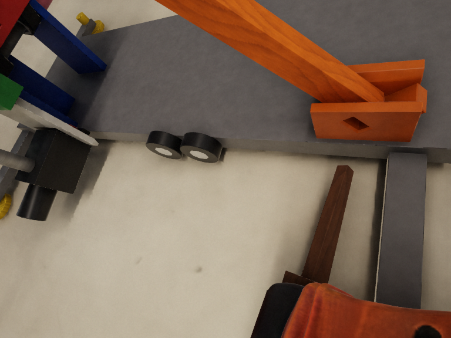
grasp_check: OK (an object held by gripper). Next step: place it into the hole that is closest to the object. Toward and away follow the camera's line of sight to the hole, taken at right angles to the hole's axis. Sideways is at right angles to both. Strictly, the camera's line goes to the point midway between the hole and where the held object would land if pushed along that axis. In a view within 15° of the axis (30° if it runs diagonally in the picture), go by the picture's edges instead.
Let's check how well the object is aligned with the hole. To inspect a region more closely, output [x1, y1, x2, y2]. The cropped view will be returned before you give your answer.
[240, 70, 430, 260]
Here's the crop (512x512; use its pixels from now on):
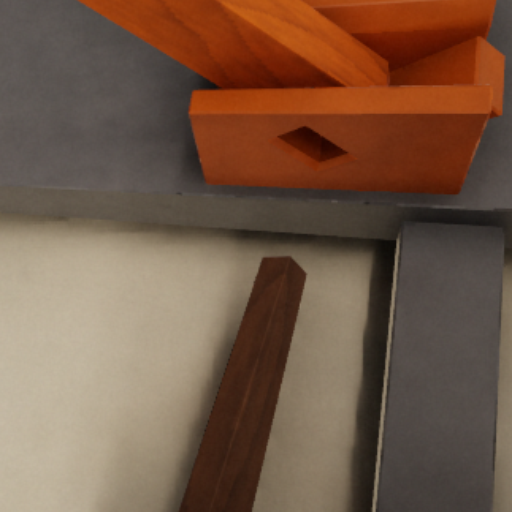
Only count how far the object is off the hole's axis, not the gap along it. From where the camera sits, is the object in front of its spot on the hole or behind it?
behind
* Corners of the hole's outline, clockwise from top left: (273, 141), (304, 129), (350, 156), (317, 166)
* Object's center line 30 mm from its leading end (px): (222, 487)
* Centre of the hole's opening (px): (311, 148)
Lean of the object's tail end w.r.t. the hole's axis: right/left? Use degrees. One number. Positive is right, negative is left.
-7
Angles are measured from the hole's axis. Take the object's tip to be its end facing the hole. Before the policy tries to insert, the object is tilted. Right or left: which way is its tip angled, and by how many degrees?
Right, 7 degrees
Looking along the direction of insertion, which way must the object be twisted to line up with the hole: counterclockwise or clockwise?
counterclockwise
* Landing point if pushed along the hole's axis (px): (298, 154)
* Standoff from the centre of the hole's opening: 16.3 mm
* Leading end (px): (285, 264)
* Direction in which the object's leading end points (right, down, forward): [0.38, -0.88, 0.30]
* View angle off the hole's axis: 60 deg
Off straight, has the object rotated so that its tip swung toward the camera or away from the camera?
Away from the camera
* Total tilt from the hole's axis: 8 deg
